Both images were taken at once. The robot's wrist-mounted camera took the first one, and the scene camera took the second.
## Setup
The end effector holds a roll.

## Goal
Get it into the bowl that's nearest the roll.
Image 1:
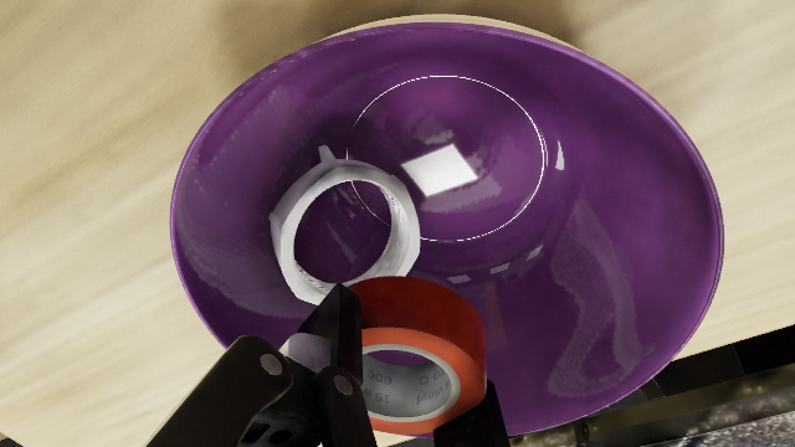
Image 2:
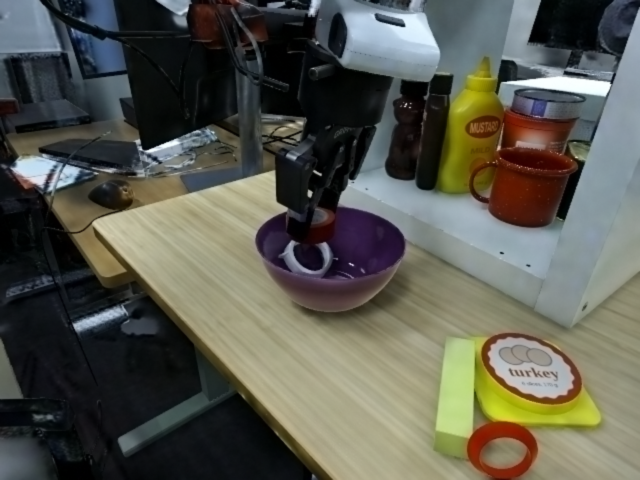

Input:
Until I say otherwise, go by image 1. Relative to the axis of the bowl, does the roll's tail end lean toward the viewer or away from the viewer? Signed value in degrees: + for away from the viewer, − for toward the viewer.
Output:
1.3

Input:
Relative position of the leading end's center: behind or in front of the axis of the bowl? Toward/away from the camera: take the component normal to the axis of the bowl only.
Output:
behind
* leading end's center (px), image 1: (401, 333)
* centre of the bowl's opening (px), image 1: (434, 286)
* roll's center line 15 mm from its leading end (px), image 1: (397, 373)
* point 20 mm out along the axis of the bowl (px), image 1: (430, 338)
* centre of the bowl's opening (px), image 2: (330, 237)
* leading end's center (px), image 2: (310, 232)
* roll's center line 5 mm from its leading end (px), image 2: (310, 228)
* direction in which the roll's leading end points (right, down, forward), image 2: [-0.01, 0.87, 0.50]
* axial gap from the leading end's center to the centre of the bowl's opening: 2 mm
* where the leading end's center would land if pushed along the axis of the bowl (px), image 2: (310, 233)
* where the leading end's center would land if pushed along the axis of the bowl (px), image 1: (402, 329)
